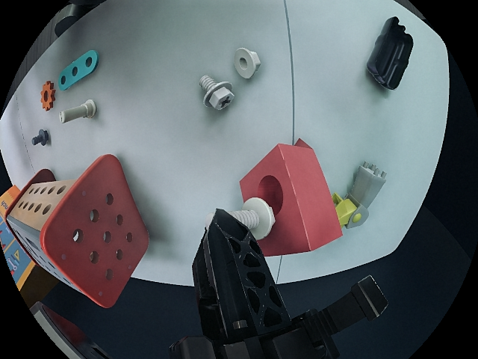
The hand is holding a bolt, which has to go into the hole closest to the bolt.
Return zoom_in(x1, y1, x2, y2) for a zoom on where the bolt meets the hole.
zoom_in(190, 150, 320, 280)
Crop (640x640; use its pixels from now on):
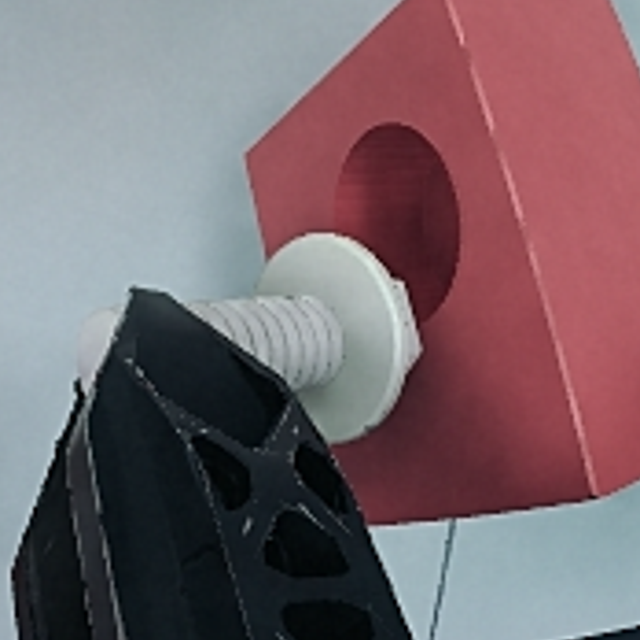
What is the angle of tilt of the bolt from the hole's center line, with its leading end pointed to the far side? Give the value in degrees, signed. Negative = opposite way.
14
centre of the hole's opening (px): (390, 226)
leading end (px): (370, 332)
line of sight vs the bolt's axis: 41 deg
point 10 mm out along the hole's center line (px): (343, 230)
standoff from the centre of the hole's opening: 4.6 mm
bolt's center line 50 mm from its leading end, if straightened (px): (88, 369)
